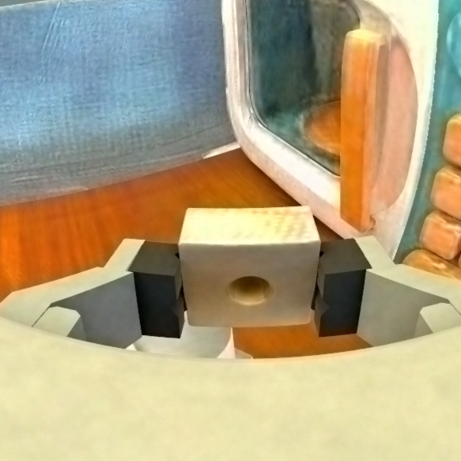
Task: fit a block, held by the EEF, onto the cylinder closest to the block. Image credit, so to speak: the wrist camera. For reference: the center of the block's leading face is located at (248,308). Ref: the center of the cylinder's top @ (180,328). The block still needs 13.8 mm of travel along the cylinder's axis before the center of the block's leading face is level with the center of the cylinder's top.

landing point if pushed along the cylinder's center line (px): (249,331)
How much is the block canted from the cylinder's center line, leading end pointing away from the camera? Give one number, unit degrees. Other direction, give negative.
-8
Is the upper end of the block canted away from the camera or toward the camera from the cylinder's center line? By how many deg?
away, 8 degrees
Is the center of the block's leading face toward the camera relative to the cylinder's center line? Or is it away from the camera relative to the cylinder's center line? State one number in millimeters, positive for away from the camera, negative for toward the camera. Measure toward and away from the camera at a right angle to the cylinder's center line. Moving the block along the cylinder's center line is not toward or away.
-4.2
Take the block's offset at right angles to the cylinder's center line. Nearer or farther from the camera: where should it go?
farther
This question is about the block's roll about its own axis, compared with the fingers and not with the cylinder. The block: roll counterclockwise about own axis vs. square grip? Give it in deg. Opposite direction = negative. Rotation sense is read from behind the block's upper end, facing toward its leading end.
1
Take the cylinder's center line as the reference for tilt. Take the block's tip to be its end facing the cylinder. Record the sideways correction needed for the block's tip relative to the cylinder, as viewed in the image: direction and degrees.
Right, 3°
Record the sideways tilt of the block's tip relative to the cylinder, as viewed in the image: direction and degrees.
Left, 3°
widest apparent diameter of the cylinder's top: 102 px
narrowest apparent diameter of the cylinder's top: 78 px
